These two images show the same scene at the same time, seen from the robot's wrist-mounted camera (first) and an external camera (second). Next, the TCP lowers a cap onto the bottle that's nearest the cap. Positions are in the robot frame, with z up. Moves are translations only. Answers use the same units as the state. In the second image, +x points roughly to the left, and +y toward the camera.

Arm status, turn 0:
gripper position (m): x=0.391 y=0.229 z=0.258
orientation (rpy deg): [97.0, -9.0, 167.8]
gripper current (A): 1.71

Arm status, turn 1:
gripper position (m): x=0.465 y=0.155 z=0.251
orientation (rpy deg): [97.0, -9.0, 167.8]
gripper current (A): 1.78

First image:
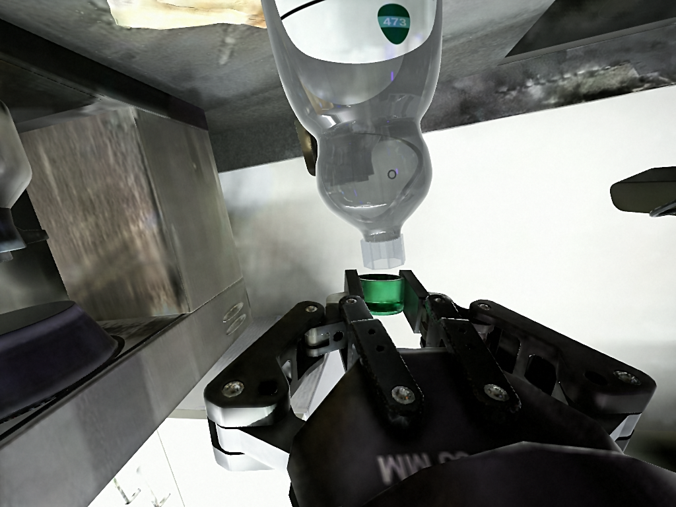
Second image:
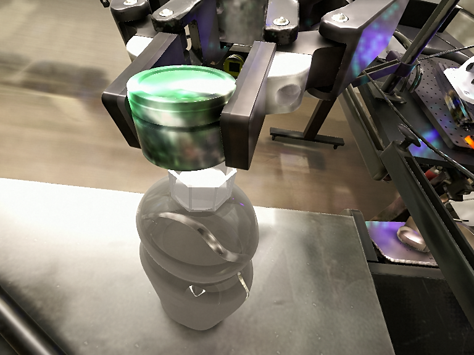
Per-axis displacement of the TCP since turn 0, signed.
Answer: x=0.074 y=-0.074 z=-0.007
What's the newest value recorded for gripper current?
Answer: 1.78 A
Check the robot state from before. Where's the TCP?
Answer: x=0.465 y=0.155 z=0.251
